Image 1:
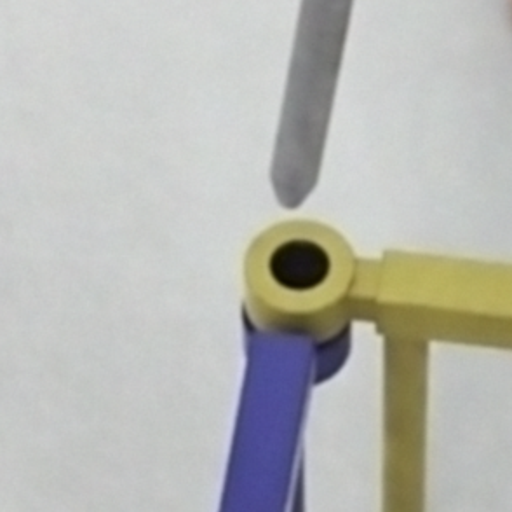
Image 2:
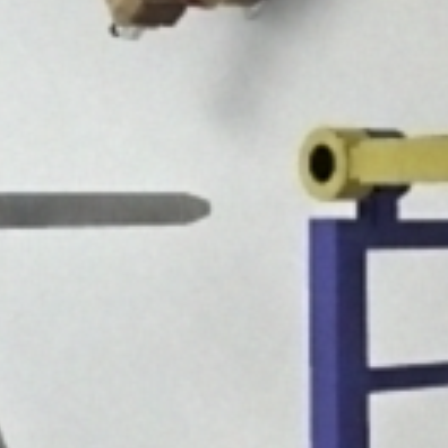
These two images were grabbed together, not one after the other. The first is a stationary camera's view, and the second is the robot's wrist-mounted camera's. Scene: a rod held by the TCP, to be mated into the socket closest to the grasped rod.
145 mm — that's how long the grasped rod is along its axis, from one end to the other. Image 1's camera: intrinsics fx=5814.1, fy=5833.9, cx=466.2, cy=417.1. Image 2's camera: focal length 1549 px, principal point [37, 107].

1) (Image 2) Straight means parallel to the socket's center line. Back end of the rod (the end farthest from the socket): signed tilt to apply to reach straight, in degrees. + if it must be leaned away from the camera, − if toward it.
6°

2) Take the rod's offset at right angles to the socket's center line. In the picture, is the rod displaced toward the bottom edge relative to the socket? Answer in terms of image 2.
Yes
